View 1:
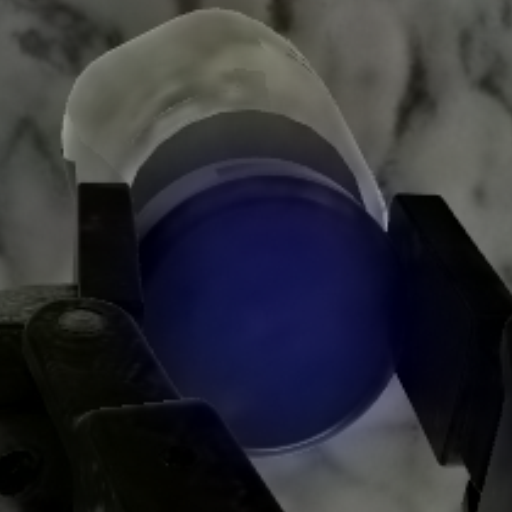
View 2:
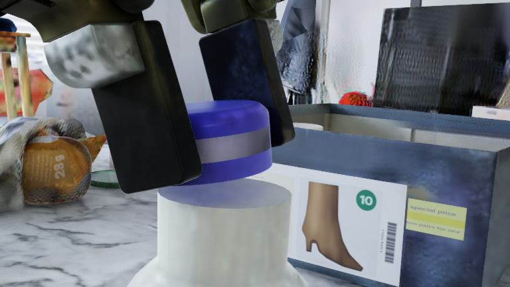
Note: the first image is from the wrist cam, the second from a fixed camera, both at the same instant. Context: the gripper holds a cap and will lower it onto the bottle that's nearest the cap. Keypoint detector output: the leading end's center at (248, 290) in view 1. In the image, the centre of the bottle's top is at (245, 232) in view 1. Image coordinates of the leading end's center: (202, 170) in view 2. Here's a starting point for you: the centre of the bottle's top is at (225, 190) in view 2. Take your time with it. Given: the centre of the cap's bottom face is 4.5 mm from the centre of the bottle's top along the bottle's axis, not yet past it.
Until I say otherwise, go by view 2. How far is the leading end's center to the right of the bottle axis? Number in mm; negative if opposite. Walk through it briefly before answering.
Leading end at (202, 170), bottle at (225, 190)
Gap along the axis ≈ 4.5 mm
Pushed straight on, it lands at (201, 186)
Its miss has a component of 24.1 px to the left
Scale that way ≈ 3.68 px/mm
Offset = 24.1 / 3.68 = 6.5 mm
Answer: -6.5

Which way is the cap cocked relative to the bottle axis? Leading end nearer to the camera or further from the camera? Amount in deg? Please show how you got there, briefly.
Leading end at (202, 170)
10 mm back along its center line: (198, 134)
If it were straight, that would be at (203, 134)
The difference has a component of 0.0 px nearer to the camera
At about 0.52 px/mm, that's 0.0 / 0.52 = 0.0 mm
Its tail end leans asin(0.0 / 10) = 0° that way
Answer: 0 degrees

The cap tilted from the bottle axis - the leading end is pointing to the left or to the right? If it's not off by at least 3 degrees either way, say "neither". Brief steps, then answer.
Leading end at (202, 170)
10 mm back along its center line: (198, 134)
If it were straight, that would be at (203, 134)
The difference has a component of 5.2 px to the left
At about 3.7 px/mm, that's 5.2 / 3.7 = 1.4 mm
Its tail end leans asin(1.4 / 10) = 8° that way, so its leading end points to the right
Answer: Right

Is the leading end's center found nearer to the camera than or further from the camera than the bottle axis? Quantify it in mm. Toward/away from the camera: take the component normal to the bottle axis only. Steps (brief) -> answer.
Leading end at (202, 170), bottle at (225, 190)
Gap along the axis ≈ 4.5 mm
Pushed straight on, it lands at (201, 186)
Its miss has a component of 3.5 px further from the camera
Scale that way ≈ 0.85 px/mm
Offset = 3.5 / 0.85 = 4.1 mm
Answer: Further, 4.1 mm
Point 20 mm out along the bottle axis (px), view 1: (256, 251)
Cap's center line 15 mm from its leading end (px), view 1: (265, 321)
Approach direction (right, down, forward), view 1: [0.09, -0.09, 0.99]
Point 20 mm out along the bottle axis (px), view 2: (228, 116)
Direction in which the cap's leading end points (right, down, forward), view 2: [0.09, 0.98, 0.16]
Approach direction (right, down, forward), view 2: [-0.05, 0.99, 0.15]
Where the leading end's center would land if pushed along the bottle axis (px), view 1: (246, 285)
